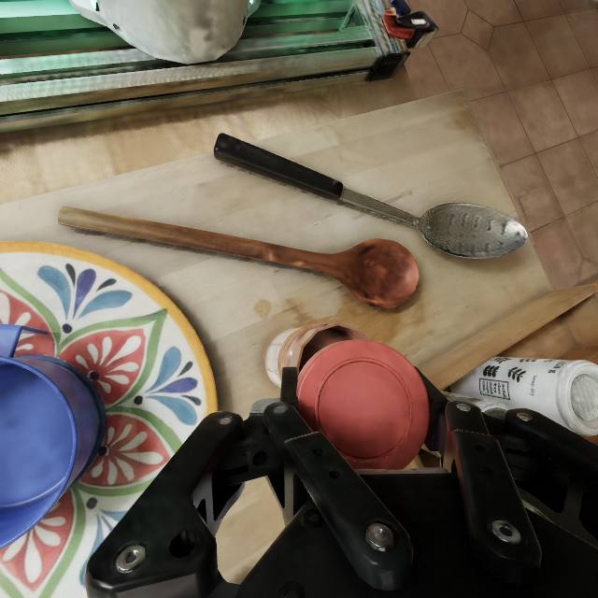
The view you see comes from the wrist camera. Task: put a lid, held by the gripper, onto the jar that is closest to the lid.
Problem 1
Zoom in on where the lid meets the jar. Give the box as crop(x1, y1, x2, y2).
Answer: crop(230, 270, 490, 530)
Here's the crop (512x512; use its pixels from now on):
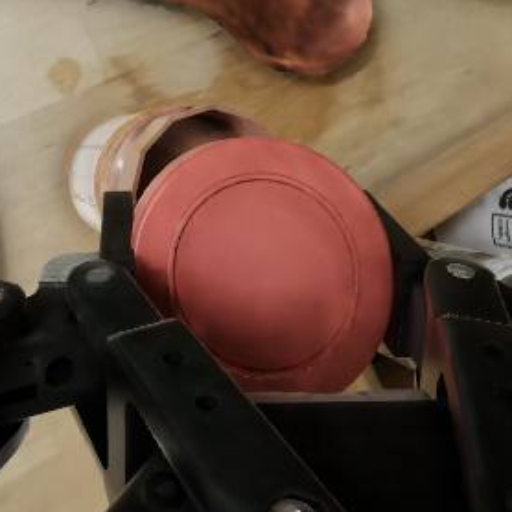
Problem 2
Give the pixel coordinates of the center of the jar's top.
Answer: (216, 193)
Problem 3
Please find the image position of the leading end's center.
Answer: (244, 260)
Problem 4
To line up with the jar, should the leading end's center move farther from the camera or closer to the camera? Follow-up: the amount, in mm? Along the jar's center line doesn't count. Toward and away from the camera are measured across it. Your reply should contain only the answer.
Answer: 1.3 mm farther
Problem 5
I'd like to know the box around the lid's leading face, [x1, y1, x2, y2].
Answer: [124, 139, 364, 391]
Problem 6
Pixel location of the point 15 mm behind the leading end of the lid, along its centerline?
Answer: (259, 268)
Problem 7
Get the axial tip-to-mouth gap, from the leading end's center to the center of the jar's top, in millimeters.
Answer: 29.1
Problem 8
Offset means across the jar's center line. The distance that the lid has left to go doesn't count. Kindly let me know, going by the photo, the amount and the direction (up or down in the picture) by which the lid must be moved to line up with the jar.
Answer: Up, 14.3 mm
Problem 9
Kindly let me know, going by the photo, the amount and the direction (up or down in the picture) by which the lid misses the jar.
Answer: Down, 14.3 mm
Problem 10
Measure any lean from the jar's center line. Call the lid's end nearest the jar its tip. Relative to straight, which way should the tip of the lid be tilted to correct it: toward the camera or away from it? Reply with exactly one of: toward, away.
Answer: toward
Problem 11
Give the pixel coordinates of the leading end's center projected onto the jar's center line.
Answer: (262, 200)
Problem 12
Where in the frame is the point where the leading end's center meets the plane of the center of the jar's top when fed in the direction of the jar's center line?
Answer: (200, 243)
